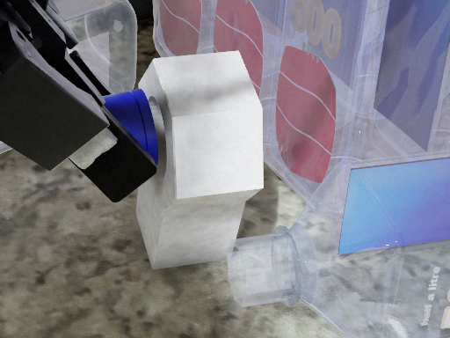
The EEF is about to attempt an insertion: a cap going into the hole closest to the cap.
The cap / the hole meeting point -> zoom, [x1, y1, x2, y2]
[60, 30, 230, 200]
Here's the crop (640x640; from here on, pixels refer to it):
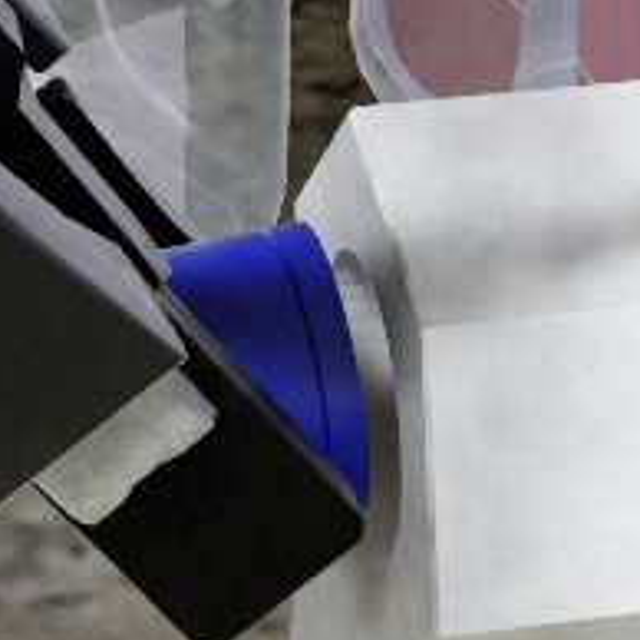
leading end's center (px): [329, 370]
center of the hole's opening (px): [361, 408]
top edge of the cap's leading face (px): [300, 220]
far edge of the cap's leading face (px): [303, 373]
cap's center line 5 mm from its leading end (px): [283, 379]
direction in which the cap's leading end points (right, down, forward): [0.95, -0.20, 0.24]
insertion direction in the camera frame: [0.96, -0.11, 0.27]
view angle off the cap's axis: 80°
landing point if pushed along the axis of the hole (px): [358, 367]
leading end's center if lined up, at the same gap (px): [332, 411]

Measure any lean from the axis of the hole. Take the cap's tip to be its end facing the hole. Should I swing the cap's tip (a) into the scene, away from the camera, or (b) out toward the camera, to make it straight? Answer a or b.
a

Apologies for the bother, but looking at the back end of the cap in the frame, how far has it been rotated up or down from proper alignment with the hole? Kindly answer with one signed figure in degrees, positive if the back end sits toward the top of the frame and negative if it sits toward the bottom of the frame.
-5°
